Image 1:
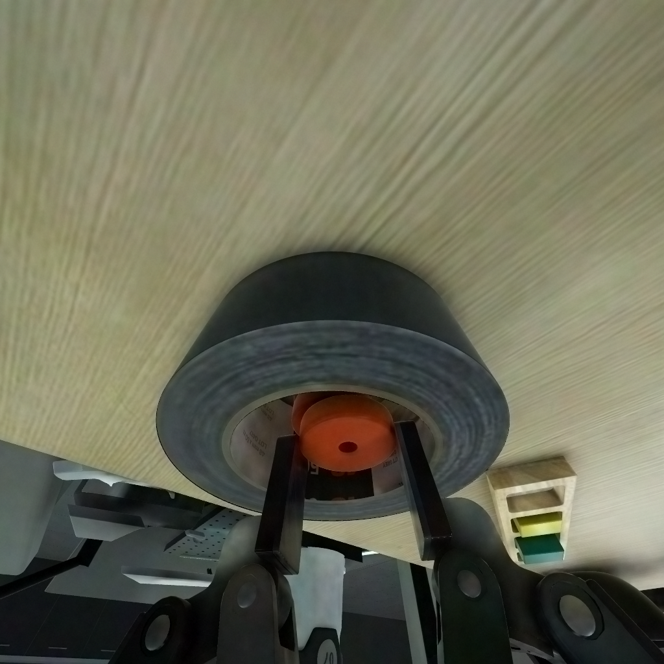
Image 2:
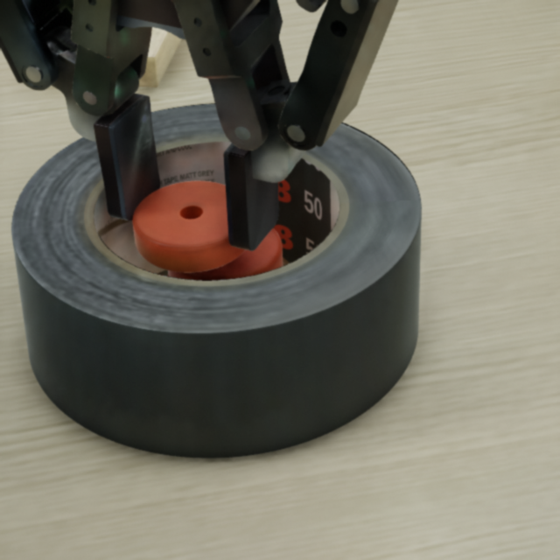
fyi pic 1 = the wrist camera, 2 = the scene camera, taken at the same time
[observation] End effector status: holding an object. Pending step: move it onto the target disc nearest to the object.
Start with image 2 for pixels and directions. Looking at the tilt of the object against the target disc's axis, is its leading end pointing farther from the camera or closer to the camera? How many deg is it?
1 degree farther

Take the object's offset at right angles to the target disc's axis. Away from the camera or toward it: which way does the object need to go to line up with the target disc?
away

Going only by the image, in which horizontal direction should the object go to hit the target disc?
Rightward

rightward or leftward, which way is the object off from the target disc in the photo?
leftward
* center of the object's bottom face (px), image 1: (346, 424)
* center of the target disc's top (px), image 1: (333, 425)
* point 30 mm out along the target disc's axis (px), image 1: (333, 501)
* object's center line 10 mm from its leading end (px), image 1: (347, 446)
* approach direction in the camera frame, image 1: [0.00, -0.59, 0.80]
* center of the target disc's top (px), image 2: (224, 244)
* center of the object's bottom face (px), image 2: (194, 239)
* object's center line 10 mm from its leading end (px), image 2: (191, 213)
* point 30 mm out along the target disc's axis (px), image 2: (219, 164)
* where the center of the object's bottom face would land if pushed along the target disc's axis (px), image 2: (195, 251)
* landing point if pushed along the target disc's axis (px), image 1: (346, 414)

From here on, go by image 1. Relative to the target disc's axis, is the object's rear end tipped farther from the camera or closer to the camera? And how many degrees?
2 degrees closer

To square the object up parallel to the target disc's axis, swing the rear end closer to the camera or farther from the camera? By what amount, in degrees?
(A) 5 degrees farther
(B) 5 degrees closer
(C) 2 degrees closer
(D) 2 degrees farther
D
